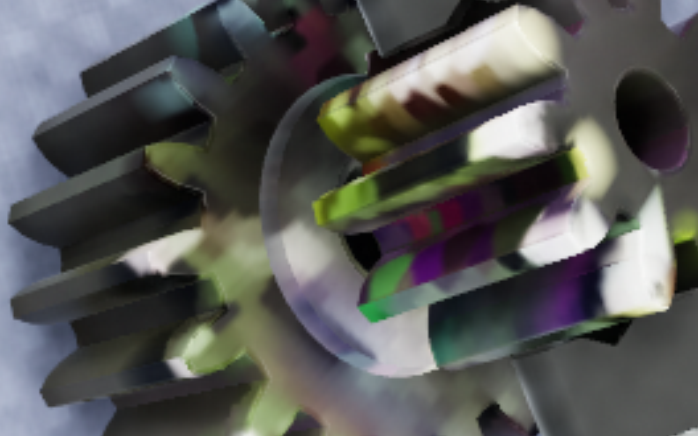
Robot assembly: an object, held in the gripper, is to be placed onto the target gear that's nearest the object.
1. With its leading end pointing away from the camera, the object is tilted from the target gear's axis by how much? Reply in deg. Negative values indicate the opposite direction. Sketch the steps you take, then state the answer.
If it were straight, the object would be seen about 43° from end-on
It's seen about 44° from end-on
Its back end leans 44 - 43 = 1° further from the camera, so its leading end points nearer to the camera
So: -1

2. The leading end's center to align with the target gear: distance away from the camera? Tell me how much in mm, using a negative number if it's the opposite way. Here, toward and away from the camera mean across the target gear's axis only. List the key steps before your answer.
Leading end at (444, 203), target gear at (399, 217)
Gap along the axis ≈ 3.2 mm
Pushed straight on, it lands at (420, 211)
Its miss has a component of 22.6 px further from the camera
Scale that way ≈ 8.31 px/mm
Offset = 22.6 / 8.31 = 2.7 mm
So: -2.7

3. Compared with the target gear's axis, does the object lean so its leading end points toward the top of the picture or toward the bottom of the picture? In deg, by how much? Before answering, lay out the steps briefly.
Leading end at (444, 203)
20 mm back along its center line: (606, 139)
If it were straight, that would be at (608, 153)
The difference has a component of 14.5 px toward the top of the picture
At about 12.61 px/mm, that's 14.5 / 12.61 = 1.1 mm
Its back end leans asin(1.1 / 20) = 3° that way, so its leading end points toward the bottom of the picture
So: 3 degrees down

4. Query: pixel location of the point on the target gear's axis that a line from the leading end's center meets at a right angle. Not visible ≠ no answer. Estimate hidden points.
(422, 210)
